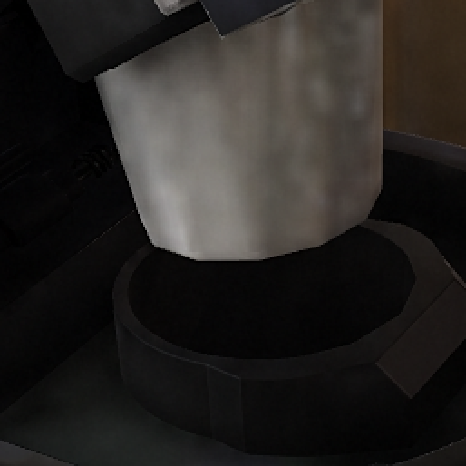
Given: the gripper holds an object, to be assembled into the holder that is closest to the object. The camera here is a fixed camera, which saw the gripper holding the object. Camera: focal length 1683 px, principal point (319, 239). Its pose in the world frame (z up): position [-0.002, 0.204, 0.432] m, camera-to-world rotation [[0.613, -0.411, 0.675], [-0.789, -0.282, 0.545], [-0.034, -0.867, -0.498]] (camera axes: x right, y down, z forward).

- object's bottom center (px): (261, 210)
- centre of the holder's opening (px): (271, 283)
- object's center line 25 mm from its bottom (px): (238, 60)
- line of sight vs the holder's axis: 59°
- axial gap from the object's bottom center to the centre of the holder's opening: 13.3 mm
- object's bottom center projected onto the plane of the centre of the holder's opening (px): (266, 283)
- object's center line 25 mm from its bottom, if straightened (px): (253, 63)
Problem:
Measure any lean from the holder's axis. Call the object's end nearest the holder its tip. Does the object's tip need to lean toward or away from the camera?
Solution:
It needs to lean away from the camera.
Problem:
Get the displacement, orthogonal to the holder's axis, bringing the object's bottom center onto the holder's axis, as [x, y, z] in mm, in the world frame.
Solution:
[0.5, -0.8, 0.0]
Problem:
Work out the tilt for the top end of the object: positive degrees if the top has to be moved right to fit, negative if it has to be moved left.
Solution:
+5°
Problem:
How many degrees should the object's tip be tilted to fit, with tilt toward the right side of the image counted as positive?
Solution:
-5°
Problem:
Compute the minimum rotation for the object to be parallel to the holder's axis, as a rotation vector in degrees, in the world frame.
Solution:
[7, 0, 0]
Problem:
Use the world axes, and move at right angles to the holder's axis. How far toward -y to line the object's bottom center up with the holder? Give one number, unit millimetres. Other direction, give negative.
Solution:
0.8
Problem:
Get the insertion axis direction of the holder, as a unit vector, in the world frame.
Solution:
[0.00, 0.00, -1.00]
